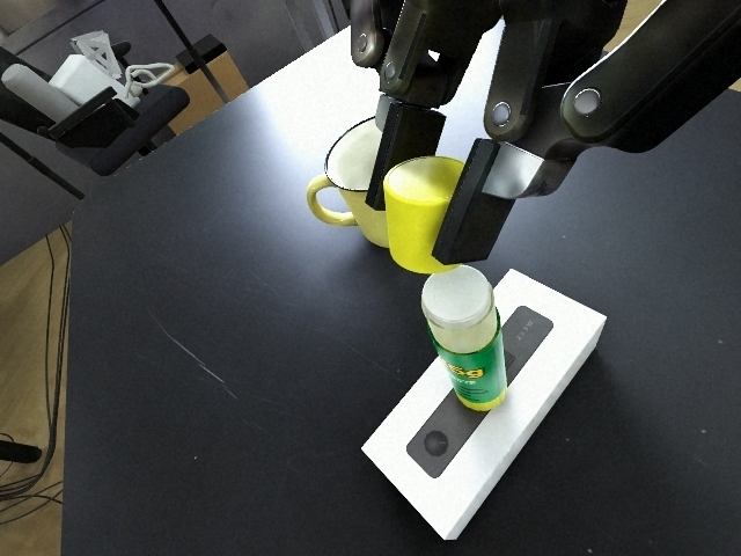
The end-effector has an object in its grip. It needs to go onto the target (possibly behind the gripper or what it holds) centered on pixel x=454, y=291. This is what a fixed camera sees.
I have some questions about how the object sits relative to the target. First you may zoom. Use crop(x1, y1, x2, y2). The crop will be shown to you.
crop(330, 150, 590, 410)
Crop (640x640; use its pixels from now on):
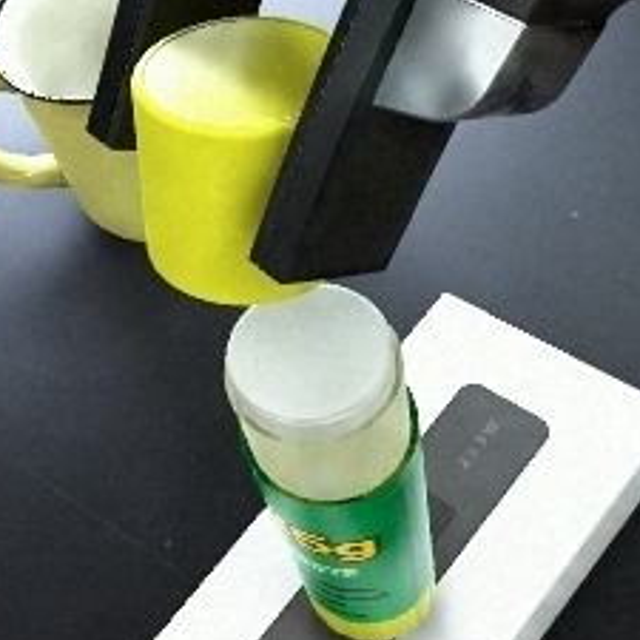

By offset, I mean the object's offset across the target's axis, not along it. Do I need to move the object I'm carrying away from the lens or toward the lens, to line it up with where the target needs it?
I need to move it toward the lens.

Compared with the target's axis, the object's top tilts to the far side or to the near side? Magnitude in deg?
far side, 10°

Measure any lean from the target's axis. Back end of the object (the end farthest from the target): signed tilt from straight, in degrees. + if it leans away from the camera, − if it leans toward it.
10°

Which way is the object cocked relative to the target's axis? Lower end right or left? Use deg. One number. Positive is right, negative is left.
-13

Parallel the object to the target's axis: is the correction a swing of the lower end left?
no
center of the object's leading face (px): [246, 237]
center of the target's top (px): [306, 349]
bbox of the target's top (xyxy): [224, 281, 393, 423]
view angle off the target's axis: 32°
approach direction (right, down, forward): [0.31, 0.53, 0.78]
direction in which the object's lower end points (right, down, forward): [0.12, 0.71, 0.69]
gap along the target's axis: 9.0 mm
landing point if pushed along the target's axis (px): [256, 271]
